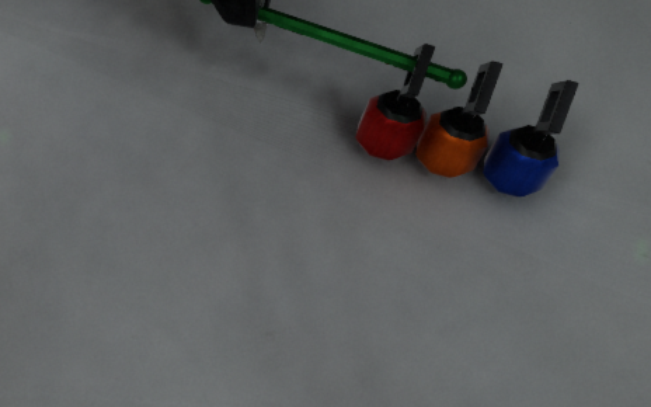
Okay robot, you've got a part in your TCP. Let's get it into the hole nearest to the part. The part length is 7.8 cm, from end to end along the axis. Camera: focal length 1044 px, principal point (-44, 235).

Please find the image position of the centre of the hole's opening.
(476, 87)
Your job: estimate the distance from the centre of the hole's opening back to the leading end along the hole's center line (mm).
3.6
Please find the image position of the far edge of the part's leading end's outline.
(466, 83)
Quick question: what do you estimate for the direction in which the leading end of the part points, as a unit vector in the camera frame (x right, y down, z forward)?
[0.82, 0.40, -0.41]
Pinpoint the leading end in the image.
(466, 82)
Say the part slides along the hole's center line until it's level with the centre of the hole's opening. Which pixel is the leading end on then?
(480, 86)
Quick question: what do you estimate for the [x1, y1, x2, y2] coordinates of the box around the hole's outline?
[468, 71, 486, 103]
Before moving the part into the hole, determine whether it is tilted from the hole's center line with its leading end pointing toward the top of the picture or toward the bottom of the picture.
down
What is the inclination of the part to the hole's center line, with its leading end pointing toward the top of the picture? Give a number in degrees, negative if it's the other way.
-4
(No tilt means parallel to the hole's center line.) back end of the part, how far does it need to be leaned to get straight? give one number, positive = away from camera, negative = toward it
-13°
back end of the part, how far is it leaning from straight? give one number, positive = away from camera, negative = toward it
+13°
